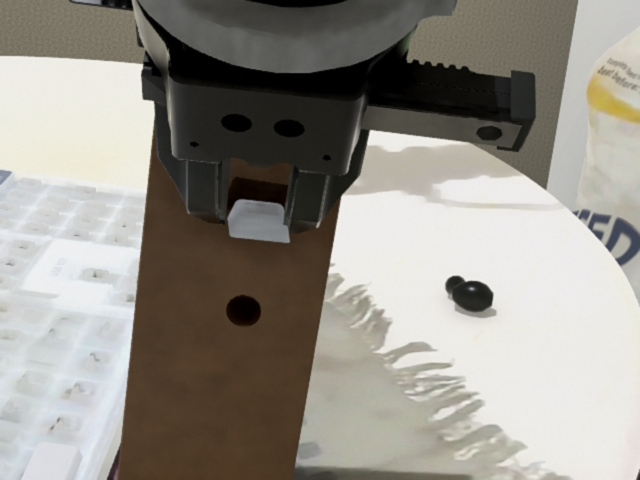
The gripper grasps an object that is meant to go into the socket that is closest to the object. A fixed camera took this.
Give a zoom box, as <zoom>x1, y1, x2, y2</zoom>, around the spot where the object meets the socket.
<zoom>190, 140, 340, 290</zoom>
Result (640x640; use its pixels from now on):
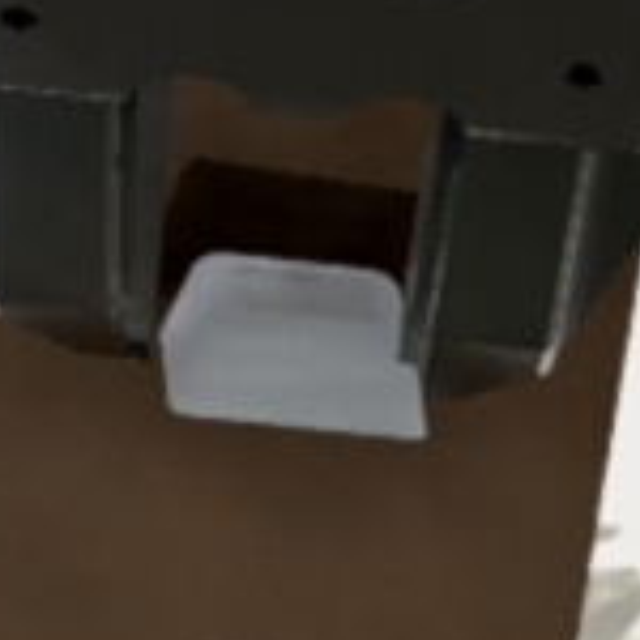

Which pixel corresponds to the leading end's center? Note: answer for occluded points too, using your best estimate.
[288, 300]

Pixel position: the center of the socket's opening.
[297, 248]

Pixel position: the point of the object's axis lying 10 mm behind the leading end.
[299, 350]

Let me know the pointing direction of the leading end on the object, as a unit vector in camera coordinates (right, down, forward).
[-0.12, -0.34, 0.93]

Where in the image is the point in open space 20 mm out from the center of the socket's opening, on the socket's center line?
[272, 354]

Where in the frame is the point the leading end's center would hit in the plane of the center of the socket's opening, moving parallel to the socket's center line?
[298, 257]

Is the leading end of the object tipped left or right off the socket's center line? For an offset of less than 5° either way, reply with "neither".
left

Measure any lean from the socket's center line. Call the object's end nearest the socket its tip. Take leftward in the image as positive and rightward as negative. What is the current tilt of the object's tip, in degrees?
8°

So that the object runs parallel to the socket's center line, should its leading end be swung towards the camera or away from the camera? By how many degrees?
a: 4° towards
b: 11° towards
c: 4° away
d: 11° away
a

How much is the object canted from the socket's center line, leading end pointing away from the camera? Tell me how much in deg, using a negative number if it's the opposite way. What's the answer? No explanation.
4

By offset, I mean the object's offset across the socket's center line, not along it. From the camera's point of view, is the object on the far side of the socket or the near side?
The far side

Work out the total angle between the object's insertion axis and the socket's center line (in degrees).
9
